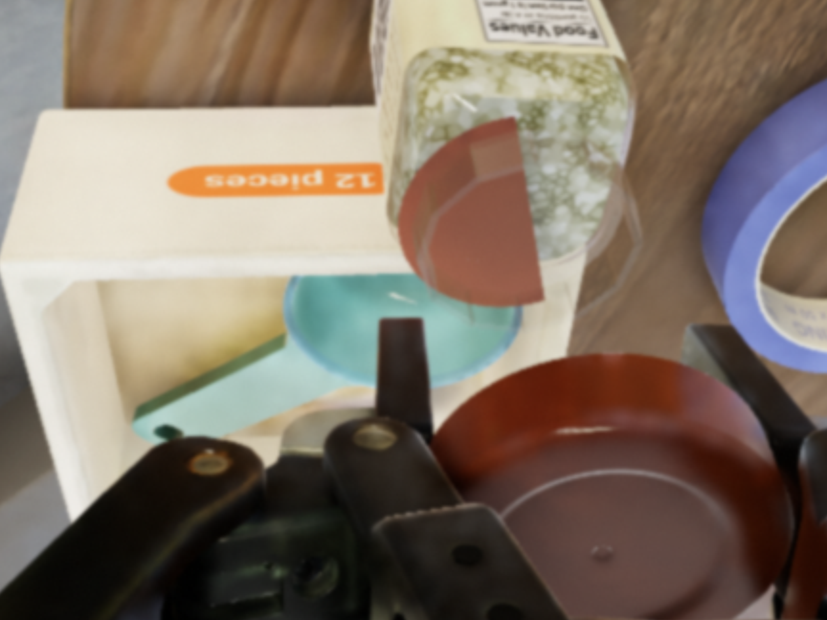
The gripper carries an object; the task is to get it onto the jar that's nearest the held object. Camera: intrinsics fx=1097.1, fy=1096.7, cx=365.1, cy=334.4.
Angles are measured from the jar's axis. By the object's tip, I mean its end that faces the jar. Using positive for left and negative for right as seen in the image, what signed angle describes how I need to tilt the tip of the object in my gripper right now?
2°
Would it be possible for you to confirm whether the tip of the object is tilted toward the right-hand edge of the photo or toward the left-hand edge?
It is tilted toward the right-hand edge.
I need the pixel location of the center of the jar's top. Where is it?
(529, 252)
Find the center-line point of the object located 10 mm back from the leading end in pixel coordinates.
(600, 545)
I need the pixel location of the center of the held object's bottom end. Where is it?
(588, 485)
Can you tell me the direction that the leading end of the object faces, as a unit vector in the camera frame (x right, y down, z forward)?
[0.01, -0.62, 0.79]
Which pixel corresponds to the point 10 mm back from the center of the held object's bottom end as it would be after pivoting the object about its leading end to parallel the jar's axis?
(605, 551)
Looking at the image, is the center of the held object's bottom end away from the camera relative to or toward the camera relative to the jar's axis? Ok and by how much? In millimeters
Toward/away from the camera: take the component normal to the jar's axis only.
10 mm toward
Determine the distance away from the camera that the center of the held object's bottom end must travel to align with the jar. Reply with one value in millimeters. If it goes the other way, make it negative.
10
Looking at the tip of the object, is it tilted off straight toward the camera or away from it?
Away
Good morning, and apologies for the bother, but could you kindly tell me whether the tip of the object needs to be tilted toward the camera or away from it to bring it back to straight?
Toward
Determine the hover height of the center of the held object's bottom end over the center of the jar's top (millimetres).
58
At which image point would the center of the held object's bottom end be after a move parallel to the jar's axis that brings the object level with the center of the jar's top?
(517, 207)
